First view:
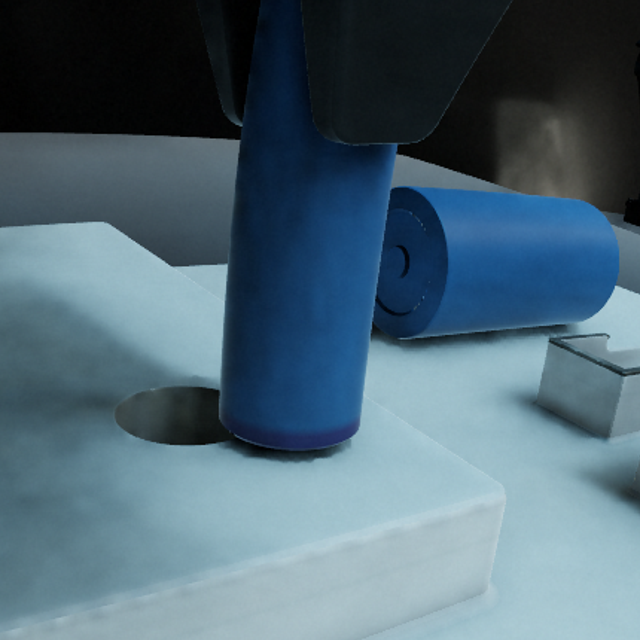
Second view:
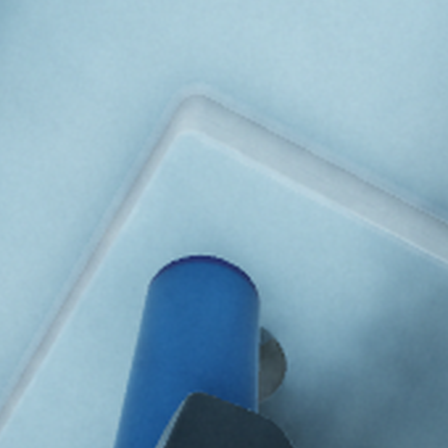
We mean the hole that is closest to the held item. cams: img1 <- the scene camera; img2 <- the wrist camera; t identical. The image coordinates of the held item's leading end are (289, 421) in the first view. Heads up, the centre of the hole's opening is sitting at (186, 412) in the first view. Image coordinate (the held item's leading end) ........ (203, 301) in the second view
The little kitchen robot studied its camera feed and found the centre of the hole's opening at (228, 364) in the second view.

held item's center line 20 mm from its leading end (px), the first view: (305, 245)
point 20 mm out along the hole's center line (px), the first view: (194, 241)
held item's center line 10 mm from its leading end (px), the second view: (197, 345)
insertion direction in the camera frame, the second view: [0.11, -0.46, 0.88]
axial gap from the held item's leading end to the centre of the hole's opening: 1.2 mm
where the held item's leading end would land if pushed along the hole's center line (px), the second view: (203, 296)
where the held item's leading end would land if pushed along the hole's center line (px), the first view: (288, 430)
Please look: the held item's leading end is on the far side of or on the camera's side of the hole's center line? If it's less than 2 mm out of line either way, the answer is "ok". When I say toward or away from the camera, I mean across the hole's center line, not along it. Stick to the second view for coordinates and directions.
camera's side
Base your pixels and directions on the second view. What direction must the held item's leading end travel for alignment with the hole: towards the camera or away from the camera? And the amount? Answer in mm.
11.8 mm away
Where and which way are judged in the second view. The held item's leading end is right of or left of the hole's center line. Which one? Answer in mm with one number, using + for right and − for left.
-4.4
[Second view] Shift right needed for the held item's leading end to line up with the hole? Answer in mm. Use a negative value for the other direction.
4.4
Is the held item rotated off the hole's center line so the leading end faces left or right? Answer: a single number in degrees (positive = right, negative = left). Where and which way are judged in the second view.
0.4
